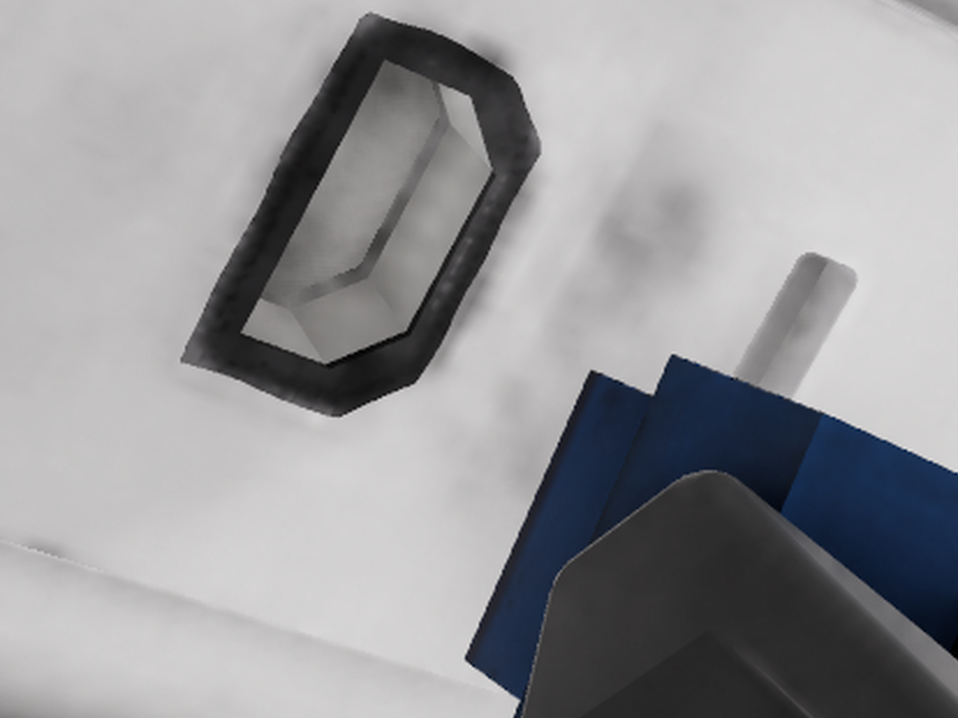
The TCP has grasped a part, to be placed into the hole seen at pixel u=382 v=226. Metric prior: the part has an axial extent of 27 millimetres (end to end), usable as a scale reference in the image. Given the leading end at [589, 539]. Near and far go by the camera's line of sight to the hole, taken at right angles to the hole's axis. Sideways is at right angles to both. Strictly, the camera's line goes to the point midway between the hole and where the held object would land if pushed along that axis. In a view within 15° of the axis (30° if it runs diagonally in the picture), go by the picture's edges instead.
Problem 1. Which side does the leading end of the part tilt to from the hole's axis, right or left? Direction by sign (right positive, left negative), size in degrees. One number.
-11

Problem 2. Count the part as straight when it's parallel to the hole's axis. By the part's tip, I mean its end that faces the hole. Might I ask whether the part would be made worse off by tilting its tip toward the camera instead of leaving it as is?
No

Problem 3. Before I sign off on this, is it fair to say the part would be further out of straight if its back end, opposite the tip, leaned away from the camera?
No

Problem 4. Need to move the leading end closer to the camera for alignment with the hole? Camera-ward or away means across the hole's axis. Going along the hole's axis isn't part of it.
Yes

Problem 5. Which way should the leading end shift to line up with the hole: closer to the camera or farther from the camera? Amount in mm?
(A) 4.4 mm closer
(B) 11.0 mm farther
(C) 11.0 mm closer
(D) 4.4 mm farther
C
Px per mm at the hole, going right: 17.5
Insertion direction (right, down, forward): [-0.37, -0.38, 0.85]
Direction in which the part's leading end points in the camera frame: [-0.42, -0.13, 0.90]

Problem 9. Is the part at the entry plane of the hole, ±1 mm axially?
No
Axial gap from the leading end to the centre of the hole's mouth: 21.1 mm
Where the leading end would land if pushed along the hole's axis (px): [463, 370]
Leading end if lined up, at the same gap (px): [502, 383]
